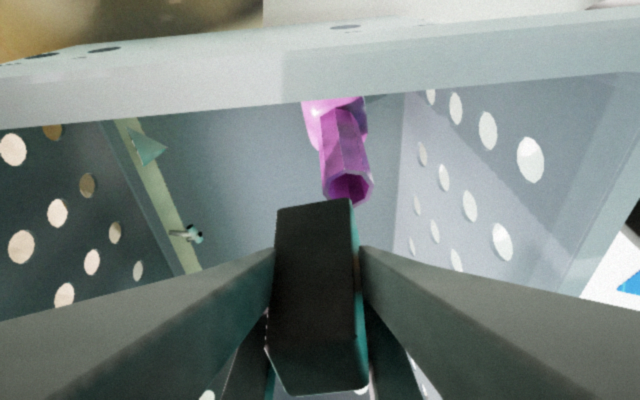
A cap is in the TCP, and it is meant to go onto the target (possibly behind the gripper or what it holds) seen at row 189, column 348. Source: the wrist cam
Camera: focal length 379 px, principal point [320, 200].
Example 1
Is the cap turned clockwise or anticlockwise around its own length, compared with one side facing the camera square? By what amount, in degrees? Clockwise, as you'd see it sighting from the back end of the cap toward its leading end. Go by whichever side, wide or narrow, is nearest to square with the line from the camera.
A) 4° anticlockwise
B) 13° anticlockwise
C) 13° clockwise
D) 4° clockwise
B
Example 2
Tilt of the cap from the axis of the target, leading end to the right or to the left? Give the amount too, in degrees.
right, 3°
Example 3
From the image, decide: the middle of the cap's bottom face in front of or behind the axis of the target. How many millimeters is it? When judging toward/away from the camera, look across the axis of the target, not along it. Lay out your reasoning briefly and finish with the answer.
Leading end at [320, 232], target at [348, 189]
Gap along the axis ≈ 14.2 mm
Pushed straight on, it lands at [317, 198]
Its miss has a component of 5.0 px away from the viewer
Scale that way ≈ 2.64 px/mm
Offset = 5.0 / 2.64 = 1.9 mm
Final answer: behind, 1.9 mm
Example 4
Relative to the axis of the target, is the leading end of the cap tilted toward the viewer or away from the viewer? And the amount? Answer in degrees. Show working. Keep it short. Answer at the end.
Leading end at [320, 232]
30 mm back along its center line: [319, 325]
If it were straight, that would be at [328, 335]
The difference has a component of 9.1 px toward the viewer
At about 2.7 px/mm, that's 9.1 / 2.7 = 3.4 mm
Its back end leans asin(3.4 / 30) = 7° that way, so its leading end points away from the viewer
Final answer: away, 7°
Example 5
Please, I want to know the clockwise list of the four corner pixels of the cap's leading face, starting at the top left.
[275, 209], [350, 196], [362, 254], [294, 264]
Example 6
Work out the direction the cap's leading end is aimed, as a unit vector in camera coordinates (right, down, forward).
[0.01, -0.55, 0.83]
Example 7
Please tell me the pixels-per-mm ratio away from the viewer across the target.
2.7
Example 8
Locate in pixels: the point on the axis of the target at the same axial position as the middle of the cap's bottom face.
[354, 223]
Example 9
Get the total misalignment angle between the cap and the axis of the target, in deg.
7°
